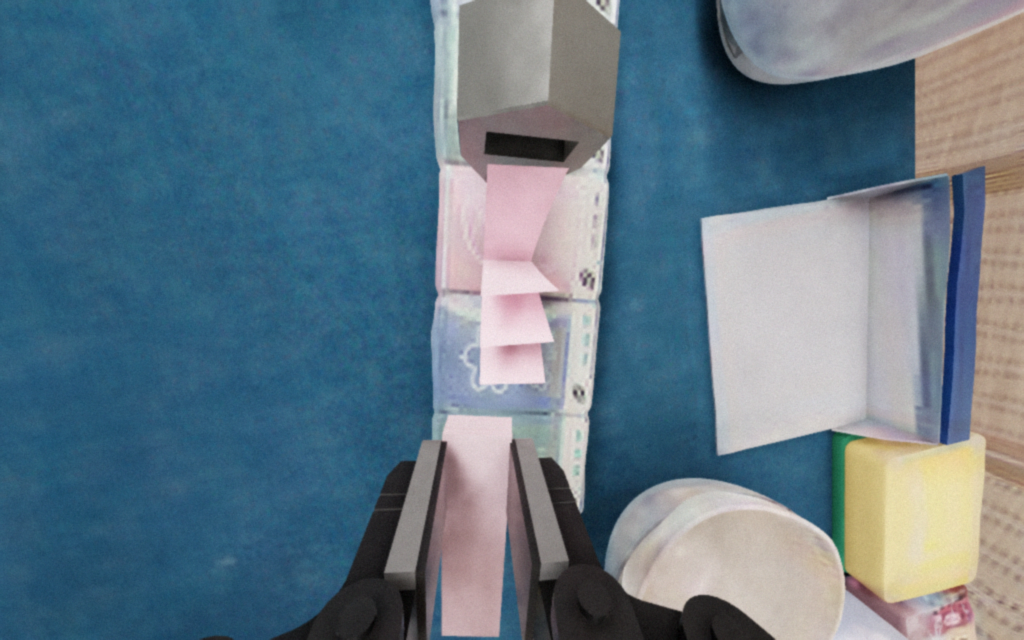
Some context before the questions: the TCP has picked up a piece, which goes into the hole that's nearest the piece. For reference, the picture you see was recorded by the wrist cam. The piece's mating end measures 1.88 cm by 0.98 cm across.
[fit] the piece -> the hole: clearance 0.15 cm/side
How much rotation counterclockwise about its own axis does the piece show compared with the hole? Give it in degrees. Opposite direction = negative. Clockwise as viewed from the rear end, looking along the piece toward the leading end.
6
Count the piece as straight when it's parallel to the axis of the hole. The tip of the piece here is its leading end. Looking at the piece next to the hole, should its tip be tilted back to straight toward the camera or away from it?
Its tip should be tilted back away from the camera.
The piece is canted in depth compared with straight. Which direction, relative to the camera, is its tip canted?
Toward the camera
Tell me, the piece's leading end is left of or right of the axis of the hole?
left
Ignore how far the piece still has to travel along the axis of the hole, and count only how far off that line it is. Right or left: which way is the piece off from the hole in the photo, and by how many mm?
Left, 10 mm
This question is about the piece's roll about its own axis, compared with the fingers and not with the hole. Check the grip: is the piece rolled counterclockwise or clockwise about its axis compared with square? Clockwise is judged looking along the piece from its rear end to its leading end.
counterclockwise
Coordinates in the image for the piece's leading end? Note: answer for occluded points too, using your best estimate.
[478, 425]
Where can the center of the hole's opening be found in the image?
[528, 148]
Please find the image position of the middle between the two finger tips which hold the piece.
[477, 484]
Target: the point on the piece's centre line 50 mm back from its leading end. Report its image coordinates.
[474, 559]
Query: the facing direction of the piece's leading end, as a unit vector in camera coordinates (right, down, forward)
[0.06, -0.96, -0.27]
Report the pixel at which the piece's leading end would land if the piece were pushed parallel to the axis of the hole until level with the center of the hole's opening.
[488, 148]
